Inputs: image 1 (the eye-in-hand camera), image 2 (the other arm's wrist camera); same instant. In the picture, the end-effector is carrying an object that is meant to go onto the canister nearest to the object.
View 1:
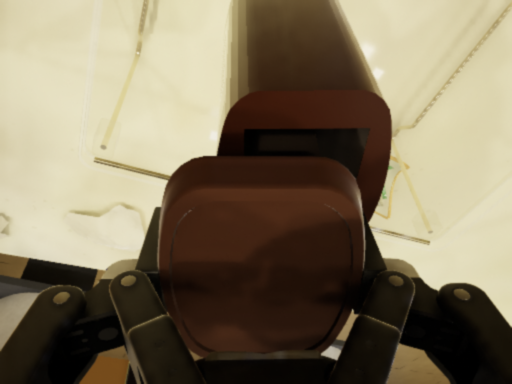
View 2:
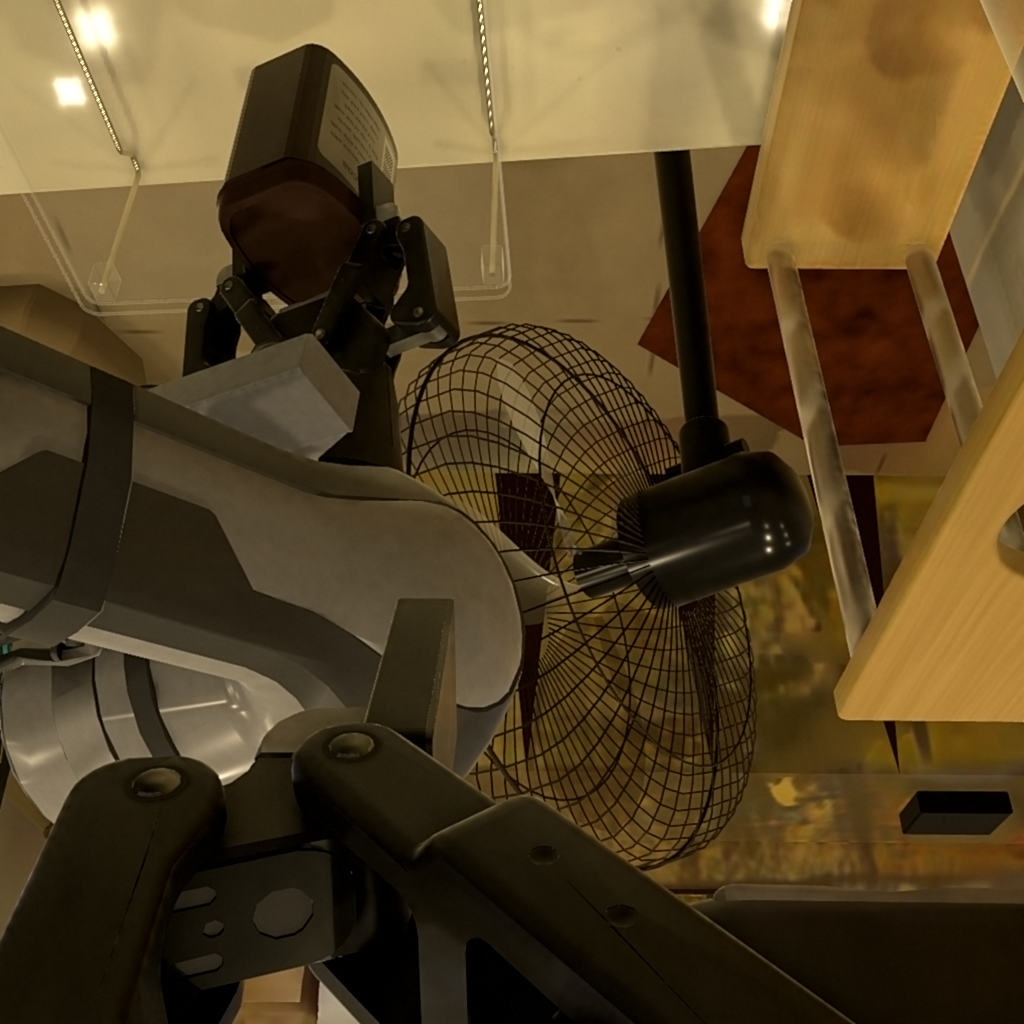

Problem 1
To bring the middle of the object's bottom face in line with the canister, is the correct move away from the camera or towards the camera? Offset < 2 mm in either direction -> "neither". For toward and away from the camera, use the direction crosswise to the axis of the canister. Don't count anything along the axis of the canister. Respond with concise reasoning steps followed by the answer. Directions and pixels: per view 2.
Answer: View 2: leading end at (313,238), canister at (306,234)
View 1: leading end at (259,265), canister at (299,194)
Let g be the gap along the axis, d the offset away from view 2's camera, and s the offset to the right in view 2
s ≈ 3.9 mm
In view 2 it looks 1.2 mm out along the axis: 0.67 g + 0.74 d = 1.2
In view 1 it looks 23.8 mm out along the axis: 0.73 g - 0.43 d - 0.54 s = 23.8
Solving: g = 23.8 mm, d = -19.9 mm
Final answer: away
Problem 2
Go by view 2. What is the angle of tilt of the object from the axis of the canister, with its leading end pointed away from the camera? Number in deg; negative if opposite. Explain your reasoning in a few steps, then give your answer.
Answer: Leading end at (313,238)
10 mm back along its center line: (312,253)
If it were straight, that would be at (311,252)
The difference has a component of 1.0 px away from the camera
At about 1.5 px/mm, that's 1.0 / 1.5 = 0.7 mm
Its rear end leans asin(0.7 / 10) = 4° that way, so its leading end points towards the camera
Final answer: -4
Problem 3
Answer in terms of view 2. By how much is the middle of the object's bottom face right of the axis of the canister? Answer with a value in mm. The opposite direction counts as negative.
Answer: 3.9
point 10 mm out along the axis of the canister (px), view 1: (301,214)
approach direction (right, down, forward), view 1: [-0.03, -0.71, 0.70]
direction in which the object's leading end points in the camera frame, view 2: [-0.05, -0.86, 0.50]
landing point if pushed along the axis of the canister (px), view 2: (318,207)
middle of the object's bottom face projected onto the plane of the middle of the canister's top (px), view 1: (257,216)
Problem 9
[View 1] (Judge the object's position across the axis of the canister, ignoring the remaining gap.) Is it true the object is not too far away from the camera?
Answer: No
